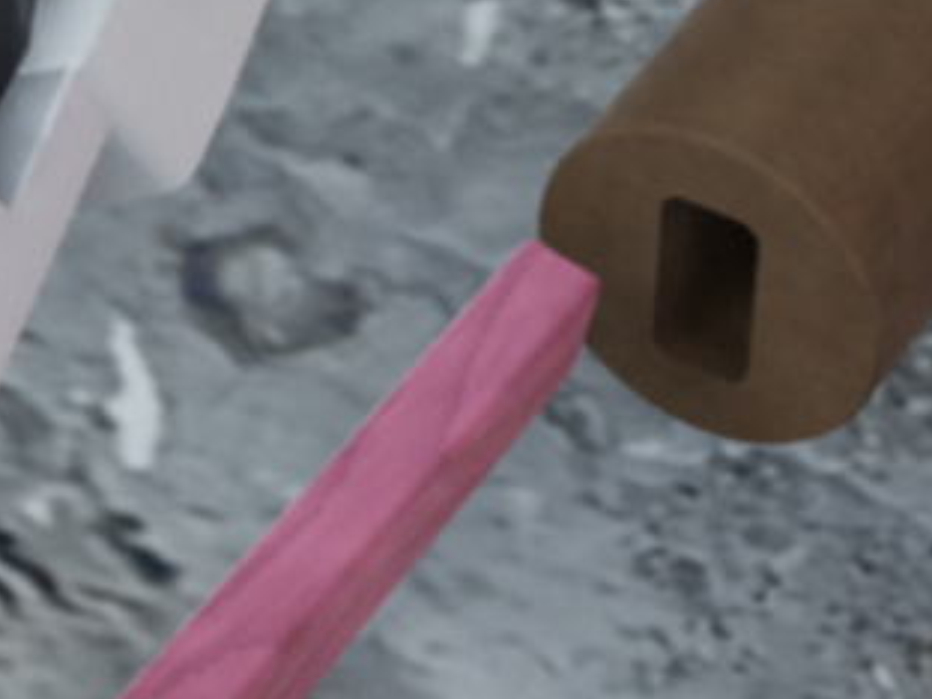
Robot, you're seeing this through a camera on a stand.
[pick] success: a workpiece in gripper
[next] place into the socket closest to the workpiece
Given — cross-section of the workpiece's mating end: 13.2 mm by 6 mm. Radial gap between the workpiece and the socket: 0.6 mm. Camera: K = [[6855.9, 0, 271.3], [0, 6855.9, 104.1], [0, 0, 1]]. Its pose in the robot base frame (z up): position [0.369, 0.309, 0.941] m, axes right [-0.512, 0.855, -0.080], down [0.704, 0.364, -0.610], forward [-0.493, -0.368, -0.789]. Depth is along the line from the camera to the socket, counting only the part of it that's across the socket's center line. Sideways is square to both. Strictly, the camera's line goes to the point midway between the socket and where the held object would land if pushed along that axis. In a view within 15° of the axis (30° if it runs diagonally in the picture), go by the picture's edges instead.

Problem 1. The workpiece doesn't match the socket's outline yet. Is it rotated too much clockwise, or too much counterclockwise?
It's rotated too much clockwise.
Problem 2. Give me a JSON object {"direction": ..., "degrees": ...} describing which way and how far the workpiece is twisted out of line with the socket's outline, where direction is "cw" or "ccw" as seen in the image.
{"direction": "cw", "degrees": 12}
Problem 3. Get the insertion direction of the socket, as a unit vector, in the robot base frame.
[-0.98, 0.00, -0.20]
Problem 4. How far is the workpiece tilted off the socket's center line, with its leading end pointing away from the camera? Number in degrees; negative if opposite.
0
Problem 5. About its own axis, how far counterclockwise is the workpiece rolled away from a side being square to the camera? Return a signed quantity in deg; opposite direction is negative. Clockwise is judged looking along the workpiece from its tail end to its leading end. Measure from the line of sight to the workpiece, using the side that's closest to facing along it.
14
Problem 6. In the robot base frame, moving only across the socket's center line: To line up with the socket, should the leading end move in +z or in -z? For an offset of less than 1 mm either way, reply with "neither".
-z
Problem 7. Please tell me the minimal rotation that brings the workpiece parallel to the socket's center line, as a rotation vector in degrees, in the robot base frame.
[0, 0, 0]
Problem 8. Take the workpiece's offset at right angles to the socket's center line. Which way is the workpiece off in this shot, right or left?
It's off to the left.
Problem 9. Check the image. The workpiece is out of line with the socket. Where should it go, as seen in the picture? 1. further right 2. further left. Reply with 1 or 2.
1
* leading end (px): (553, 299)
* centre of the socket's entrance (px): (705, 290)
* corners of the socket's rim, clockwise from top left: (662, 190), (760, 229), (746, 389), (651, 349)
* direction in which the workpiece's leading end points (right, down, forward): [0.52, -0.56, 0.64]
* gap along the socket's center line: 8.6 mm
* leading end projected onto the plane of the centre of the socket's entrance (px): (618, 222)
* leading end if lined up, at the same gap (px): (641, 368)
